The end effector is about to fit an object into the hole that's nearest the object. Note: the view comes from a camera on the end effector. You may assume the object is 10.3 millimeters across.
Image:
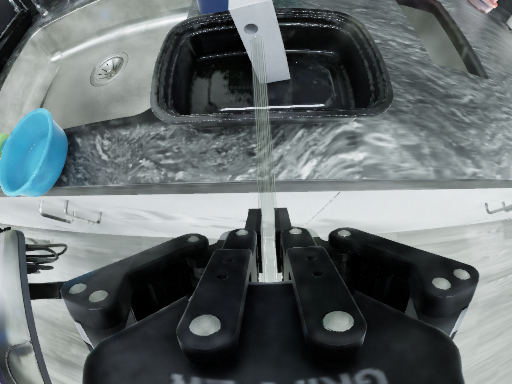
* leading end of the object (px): (256, 39)
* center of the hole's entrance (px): (250, 29)
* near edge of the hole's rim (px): (250, 23)
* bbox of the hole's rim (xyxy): [243, 23, 258, 34]
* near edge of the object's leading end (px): (256, 34)
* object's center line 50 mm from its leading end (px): (259, 82)
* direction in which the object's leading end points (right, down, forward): [-0.04, -0.96, 0.28]
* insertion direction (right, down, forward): [-0.06, -0.96, 0.26]
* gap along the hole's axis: 14 mm
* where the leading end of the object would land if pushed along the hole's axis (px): (255, 30)
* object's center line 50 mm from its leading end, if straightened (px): (260, 82)

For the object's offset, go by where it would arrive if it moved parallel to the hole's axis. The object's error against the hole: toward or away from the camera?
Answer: Away

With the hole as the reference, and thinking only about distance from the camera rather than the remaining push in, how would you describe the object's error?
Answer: Further from the camera than the target

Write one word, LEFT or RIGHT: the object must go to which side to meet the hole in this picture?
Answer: LEFT

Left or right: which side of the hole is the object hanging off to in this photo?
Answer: right

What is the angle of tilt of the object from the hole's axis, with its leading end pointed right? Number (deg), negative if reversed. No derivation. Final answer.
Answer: +1

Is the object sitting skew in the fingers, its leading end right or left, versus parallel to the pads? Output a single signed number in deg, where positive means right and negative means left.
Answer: -1

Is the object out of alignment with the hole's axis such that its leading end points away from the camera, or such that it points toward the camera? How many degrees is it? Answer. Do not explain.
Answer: away, 1°

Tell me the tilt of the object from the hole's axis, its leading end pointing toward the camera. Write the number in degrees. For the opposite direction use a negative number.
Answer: -1
